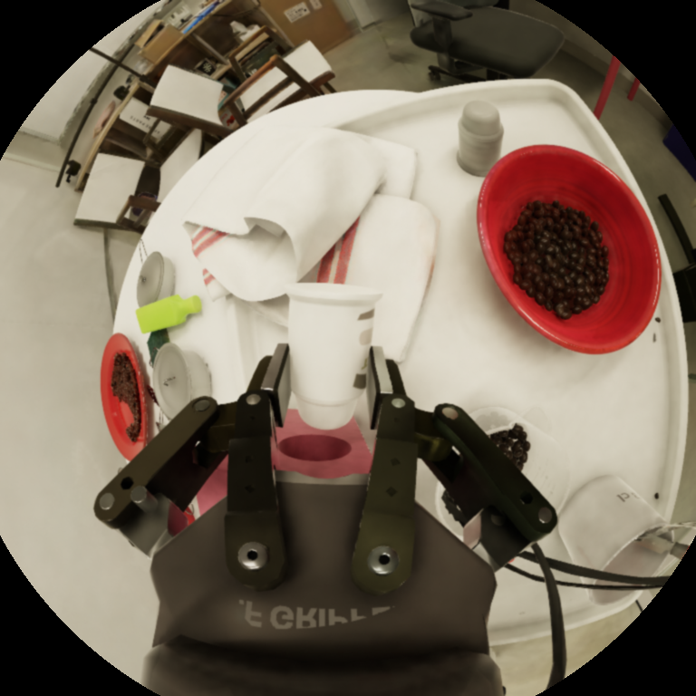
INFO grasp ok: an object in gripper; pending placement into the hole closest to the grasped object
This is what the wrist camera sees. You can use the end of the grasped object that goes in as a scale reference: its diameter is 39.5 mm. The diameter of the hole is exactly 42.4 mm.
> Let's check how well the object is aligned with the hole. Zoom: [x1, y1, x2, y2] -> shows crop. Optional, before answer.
[180, 220, 460, 500]
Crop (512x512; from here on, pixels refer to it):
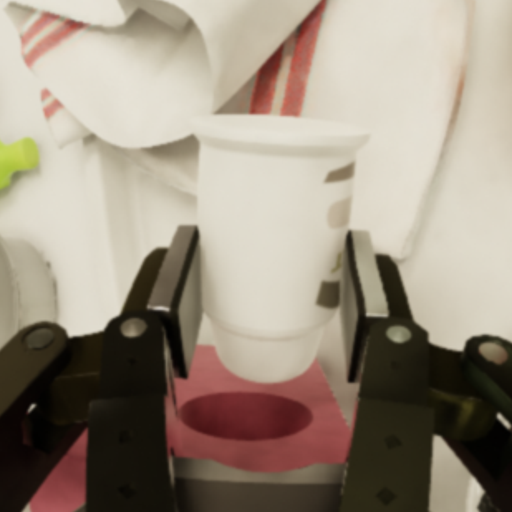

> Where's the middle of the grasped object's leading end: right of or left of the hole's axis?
right

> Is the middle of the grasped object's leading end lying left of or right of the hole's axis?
right

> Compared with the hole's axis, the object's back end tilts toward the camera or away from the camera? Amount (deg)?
18 deg toward

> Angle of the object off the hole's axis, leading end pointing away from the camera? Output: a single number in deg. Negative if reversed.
18

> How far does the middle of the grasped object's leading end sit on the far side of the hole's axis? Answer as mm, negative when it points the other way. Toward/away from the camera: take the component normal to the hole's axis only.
-4

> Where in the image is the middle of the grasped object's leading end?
[265, 364]

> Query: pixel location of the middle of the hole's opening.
[245, 413]

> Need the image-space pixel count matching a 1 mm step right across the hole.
3.2

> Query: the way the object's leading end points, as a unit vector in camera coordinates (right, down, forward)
[-0.08, 0.95, 0.31]

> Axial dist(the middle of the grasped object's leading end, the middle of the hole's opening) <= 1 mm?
no

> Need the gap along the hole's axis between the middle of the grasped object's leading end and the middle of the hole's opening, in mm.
18

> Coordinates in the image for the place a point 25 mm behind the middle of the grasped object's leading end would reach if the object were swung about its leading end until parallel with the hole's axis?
[268, 281]

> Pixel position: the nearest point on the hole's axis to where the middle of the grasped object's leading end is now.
[246, 360]
